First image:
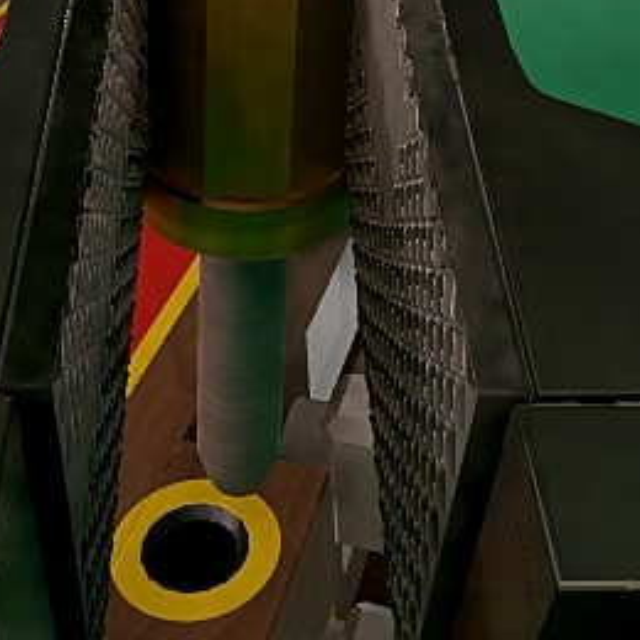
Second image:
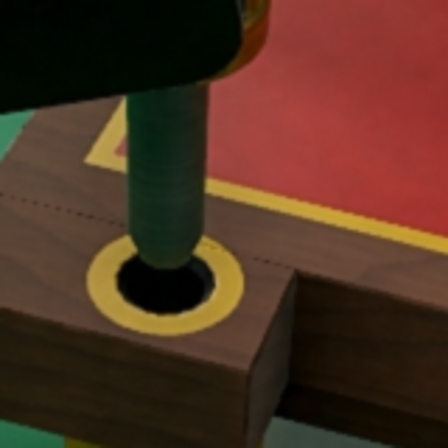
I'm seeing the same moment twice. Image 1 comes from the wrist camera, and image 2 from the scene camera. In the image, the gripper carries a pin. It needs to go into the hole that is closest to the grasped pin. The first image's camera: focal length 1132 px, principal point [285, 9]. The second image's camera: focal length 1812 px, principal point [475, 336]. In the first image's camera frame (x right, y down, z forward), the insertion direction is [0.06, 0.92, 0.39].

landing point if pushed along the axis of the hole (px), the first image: [244, 543]
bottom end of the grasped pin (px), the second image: [165, 252]
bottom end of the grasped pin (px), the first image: [238, 477]
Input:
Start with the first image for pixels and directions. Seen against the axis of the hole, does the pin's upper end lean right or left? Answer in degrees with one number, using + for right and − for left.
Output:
5
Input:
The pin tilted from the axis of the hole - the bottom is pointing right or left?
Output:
left
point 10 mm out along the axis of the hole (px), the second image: [167, 189]
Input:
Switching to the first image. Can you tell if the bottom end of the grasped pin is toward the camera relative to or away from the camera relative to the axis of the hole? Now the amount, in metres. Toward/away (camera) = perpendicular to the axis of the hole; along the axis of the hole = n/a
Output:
toward, 0.001 m
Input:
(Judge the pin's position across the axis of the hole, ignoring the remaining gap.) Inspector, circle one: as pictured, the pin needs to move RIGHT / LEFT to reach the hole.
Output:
Left
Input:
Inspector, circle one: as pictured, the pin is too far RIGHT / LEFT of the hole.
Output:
Right
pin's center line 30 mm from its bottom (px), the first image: [247, 118]
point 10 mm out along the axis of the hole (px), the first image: [183, 444]
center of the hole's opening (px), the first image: [195, 545]
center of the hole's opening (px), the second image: [166, 280]
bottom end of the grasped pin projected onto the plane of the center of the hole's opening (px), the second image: [164, 311]
